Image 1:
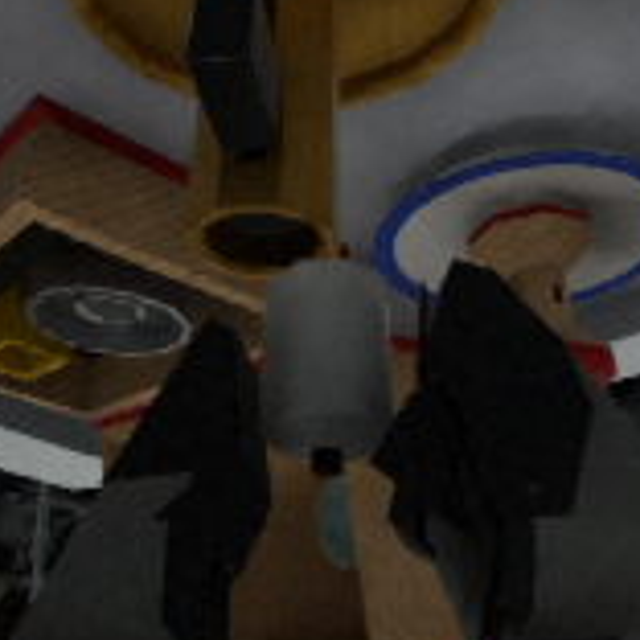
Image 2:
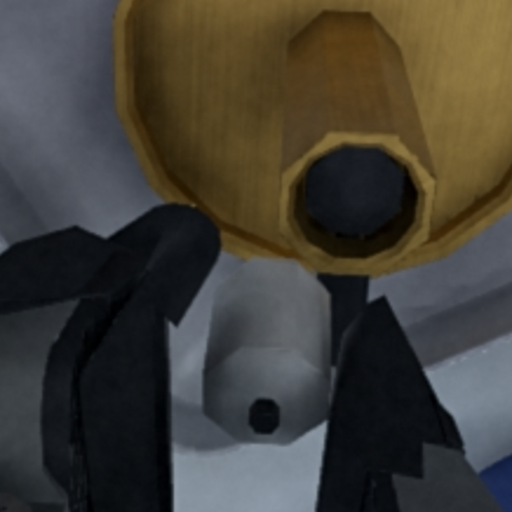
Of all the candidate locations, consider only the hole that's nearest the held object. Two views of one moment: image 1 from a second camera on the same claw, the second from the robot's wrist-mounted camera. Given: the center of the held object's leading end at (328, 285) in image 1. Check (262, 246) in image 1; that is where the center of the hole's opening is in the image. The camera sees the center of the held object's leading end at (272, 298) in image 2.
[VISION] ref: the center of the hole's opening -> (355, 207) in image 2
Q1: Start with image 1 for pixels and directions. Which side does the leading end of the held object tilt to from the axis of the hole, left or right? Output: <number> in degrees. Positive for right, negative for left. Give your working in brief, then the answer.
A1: Leading end at (328, 285)
20 mm back along its center line: (327, 421)
If it were straight, that would be at (328, 426)
The difference has a component of 1.8 px left
At about 7.98 px/mm, that's 1.8 / 7.98 = 0.2 mm
Its tail end leans asin(0.2 / 20) = 1° that way, so its leading end points right
Answer: 1

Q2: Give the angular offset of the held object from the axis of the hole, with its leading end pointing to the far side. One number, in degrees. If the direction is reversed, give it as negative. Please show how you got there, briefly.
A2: If it were straight, the held object would be seen about 64° from end-on
It's seen about 59° from end-on
Its tail end leans 64 - 59 = 5° to the near side, so its leading end points to the far side
Answer: 5

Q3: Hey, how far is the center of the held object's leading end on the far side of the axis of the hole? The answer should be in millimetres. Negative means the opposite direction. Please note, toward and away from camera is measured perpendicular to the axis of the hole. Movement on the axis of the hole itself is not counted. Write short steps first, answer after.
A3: Image 1: leading end at (328, 285), hole at (262, 246)
Image 2: leading end at (272, 298), hole at (355, 207)
Let g be the gap along the axis, d the offset away from image 1's camera, and s the offset to the right in image 1
s ≈ 9.7 mm
In image 1 it looks 4.9 mm out along the axis: 0.88 g + 0.48 d - 0.02 s = 4.9
In image 2 it looks 11.6 mm out along the axis: 0.42 g - 0.85 d - 0.32 s = 11.6
Solving: g = 12.0 mm, d = -11.4 mm
Answer: -11.4

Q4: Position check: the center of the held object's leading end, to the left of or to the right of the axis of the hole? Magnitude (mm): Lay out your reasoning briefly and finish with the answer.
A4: Leading end at (328, 285), hole at (262, 246)
Gap along the axis ≈ 12.1 mm
Pushed straight in, it lands at (328, 210)
Its miss has a component of 64.9 px right
Scale that way ≈ 6.68 px/mm
Offset = 64.9 / 6.68 = 9.7 mm
Answer: Right, 9.7 mm

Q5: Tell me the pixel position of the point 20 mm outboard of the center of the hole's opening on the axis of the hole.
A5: (257, 367)

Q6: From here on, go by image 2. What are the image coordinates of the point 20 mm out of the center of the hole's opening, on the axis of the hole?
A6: (361, 271)

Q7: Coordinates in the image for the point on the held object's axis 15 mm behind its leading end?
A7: (267, 363)

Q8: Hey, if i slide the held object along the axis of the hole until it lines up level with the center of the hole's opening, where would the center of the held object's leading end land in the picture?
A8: (274, 259)

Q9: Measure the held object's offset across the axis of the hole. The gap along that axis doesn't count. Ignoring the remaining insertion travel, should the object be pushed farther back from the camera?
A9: No.

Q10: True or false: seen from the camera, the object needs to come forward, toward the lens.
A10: True
